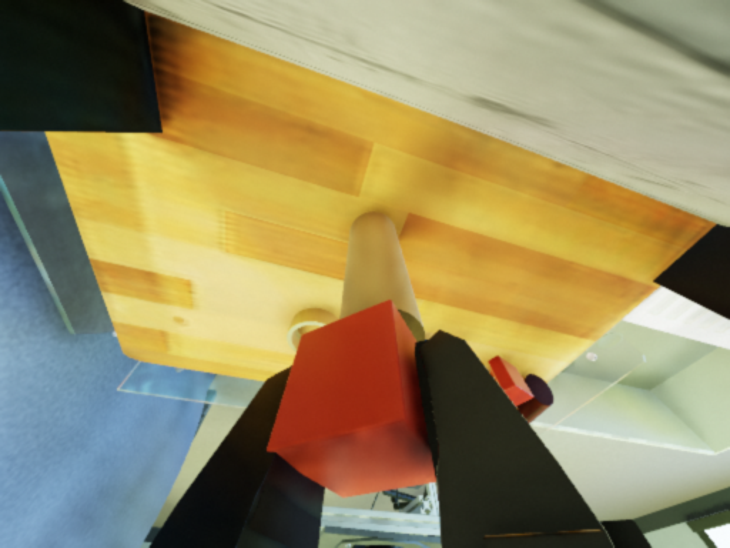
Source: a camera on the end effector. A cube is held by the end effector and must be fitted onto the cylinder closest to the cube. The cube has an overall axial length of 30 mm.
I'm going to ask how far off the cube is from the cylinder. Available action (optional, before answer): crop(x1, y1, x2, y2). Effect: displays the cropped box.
crop(260, 240, 520, 500)
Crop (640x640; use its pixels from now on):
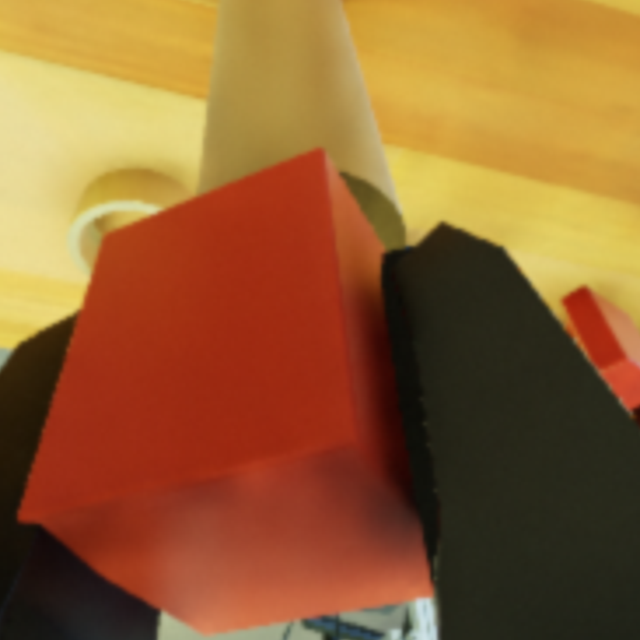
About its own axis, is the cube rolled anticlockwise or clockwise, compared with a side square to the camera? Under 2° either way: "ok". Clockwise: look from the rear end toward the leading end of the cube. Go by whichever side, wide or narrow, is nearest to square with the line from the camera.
anticlockwise
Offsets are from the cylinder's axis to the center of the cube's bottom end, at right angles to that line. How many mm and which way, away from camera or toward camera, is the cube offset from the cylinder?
3 mm toward the camera.
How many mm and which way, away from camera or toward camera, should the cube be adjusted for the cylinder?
3 mm away from the camera.
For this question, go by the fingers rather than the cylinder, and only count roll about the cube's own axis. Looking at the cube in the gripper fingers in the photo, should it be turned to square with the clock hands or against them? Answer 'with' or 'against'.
with
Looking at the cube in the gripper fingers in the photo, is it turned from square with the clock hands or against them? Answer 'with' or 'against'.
against
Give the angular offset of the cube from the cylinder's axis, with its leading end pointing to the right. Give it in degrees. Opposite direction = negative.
1.1
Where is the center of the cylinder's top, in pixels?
(298, 249)
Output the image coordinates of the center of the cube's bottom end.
(266, 266)
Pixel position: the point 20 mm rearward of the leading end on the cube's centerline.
(265, 431)
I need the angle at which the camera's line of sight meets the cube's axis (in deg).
50.1
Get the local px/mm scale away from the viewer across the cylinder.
5.1
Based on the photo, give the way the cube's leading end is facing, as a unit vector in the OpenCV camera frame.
[0.01, -0.55, 0.84]
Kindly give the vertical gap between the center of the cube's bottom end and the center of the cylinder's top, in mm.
5
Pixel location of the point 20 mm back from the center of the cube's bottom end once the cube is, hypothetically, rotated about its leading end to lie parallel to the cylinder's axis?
(269, 431)
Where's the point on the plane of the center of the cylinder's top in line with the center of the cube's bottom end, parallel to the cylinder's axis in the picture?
(265, 236)
